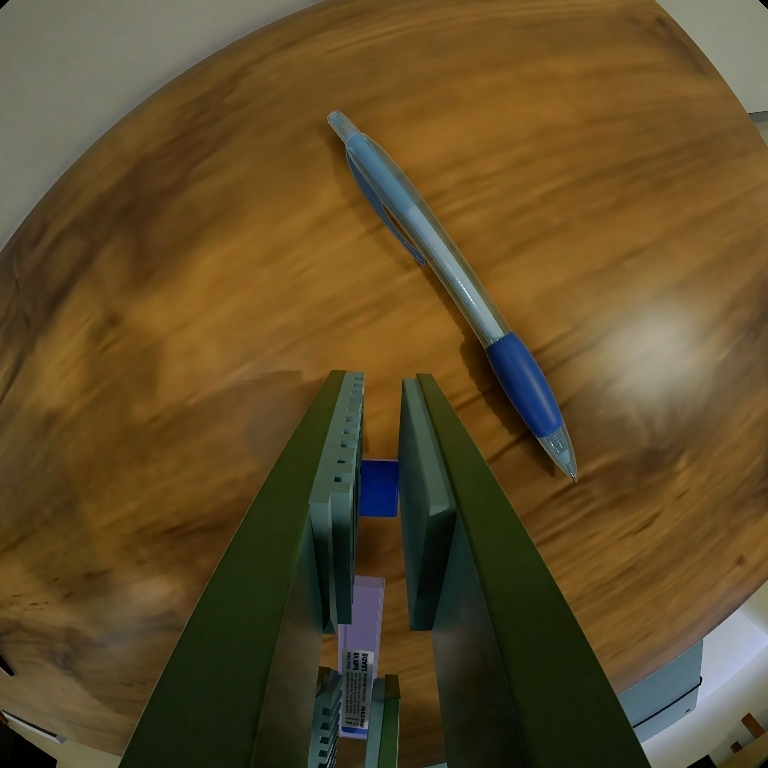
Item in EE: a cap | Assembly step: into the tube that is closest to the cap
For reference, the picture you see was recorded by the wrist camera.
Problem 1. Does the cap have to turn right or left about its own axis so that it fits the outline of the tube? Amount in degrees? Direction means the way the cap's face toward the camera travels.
6° left

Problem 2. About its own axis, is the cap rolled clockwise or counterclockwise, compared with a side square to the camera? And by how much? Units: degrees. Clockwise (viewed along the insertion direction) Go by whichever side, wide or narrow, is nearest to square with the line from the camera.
2° counterclockwise

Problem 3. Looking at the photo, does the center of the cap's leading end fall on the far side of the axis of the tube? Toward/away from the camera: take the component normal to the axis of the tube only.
yes

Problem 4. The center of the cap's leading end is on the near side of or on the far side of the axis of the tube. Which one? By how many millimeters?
2.7 mm to the far side

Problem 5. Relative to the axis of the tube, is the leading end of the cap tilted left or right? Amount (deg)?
1° right

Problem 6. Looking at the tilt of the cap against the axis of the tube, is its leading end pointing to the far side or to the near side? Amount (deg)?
11° to the near side

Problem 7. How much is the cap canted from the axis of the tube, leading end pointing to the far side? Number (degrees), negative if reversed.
-11

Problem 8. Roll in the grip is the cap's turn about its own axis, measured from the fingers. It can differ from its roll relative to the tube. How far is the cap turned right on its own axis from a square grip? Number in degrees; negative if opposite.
1

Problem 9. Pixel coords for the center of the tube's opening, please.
[362, 580]

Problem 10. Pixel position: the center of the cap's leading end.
[376, 515]

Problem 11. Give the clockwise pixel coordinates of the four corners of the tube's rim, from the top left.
[343, 574], [382, 578], [381, 587], [340, 583]

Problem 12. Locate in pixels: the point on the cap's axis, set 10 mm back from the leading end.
[377, 471]

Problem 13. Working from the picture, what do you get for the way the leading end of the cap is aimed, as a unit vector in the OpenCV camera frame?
[-0.04, 0.99, -0.12]

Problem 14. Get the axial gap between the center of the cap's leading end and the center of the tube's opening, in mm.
16.6

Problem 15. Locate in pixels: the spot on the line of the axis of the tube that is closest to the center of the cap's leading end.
[365, 519]

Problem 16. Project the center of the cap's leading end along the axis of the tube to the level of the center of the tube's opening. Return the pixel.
[372, 575]

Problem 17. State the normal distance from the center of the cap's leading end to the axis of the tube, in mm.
3.6
